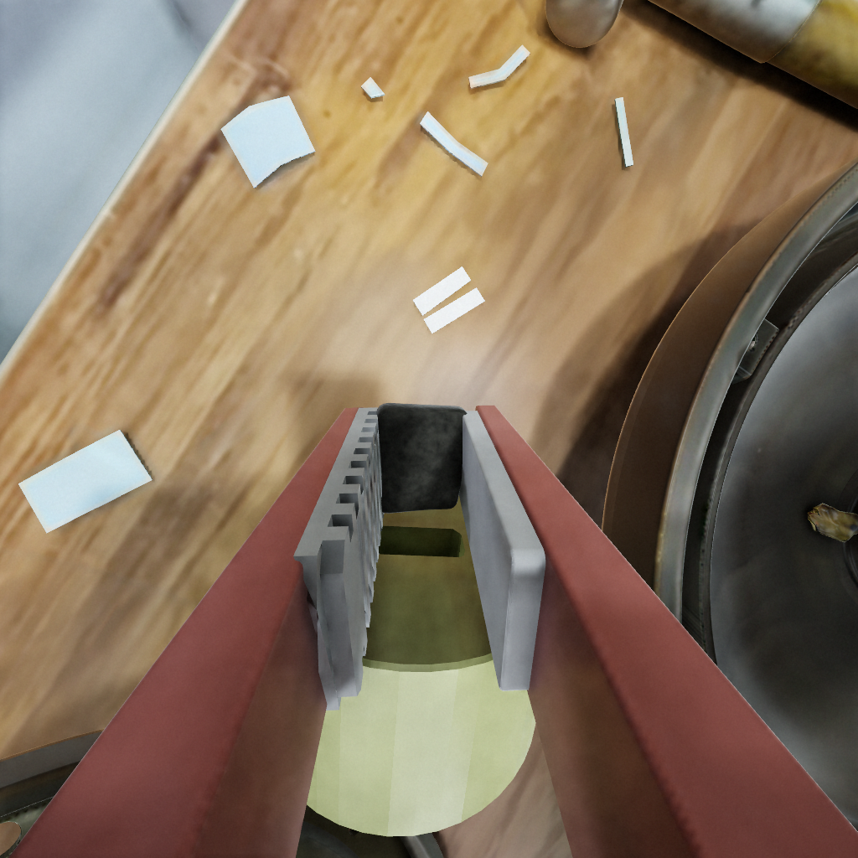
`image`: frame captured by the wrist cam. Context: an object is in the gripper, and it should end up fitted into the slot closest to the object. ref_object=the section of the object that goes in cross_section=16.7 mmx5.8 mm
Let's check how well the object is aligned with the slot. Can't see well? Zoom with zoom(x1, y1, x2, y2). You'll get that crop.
zoom(300, 350, 570, 620)
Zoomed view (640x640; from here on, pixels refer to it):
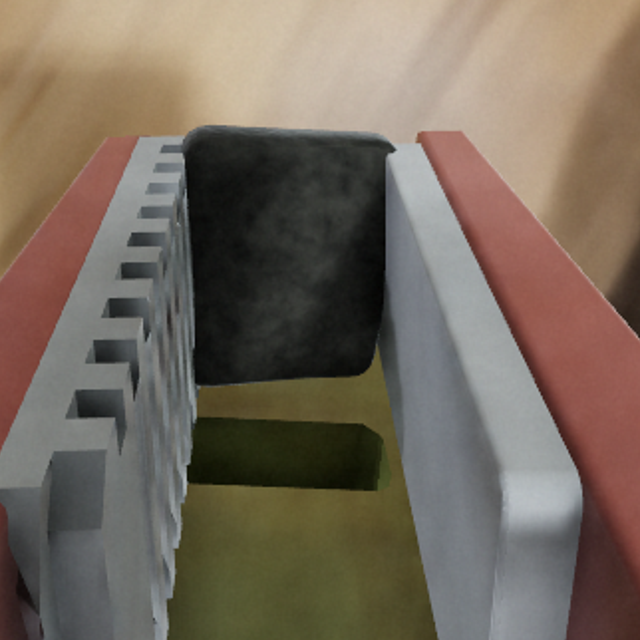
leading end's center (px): (279, 375)
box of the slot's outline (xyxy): [142, 415, 390, 490]
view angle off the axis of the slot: 58°
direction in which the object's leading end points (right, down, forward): [-0.08, 0.93, 0.36]
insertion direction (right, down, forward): [-0.08, 0.96, 0.27]
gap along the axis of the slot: 8.2 mm
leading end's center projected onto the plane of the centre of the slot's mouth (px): (272, 461)
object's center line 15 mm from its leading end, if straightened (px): (293, 205)
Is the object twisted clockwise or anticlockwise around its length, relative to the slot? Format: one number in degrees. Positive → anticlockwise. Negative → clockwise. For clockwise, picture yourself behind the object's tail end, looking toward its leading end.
8
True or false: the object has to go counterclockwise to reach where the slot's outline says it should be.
False.
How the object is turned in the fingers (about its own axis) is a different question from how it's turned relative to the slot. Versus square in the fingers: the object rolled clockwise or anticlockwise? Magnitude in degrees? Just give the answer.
9° anticlockwise
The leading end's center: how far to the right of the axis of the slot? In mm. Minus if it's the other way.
0.6
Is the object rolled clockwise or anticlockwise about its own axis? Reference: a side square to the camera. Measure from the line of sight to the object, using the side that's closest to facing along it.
anticlockwise
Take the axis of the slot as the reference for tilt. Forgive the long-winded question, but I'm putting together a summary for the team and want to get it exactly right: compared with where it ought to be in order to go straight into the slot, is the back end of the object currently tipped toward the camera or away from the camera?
Toward
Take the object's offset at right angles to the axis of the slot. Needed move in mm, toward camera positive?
-1.6 mm
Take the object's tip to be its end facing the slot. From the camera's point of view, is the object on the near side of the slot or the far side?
The near side.
